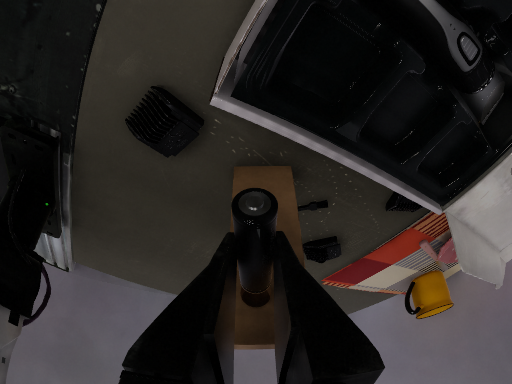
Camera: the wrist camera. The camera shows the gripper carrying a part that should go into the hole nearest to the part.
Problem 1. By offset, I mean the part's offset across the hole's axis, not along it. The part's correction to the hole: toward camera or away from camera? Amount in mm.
Toward camera, 1.7 mm.
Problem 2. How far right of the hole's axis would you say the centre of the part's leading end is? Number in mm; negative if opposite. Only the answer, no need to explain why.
-0.1
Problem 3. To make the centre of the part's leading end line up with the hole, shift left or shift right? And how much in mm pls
right, 0.1 mm
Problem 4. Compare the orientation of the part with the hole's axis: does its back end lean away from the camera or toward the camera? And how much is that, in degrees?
away, 4°
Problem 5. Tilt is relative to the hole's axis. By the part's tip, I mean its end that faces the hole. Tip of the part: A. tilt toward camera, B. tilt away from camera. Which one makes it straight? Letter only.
B
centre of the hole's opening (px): [255, 292]
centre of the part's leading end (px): [255, 280]
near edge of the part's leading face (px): [255, 294]
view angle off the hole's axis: 19°
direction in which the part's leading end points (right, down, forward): [0.01, 0.71, 0.71]
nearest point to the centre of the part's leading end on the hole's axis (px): [255, 282]
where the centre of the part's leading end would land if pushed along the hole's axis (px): [255, 290]
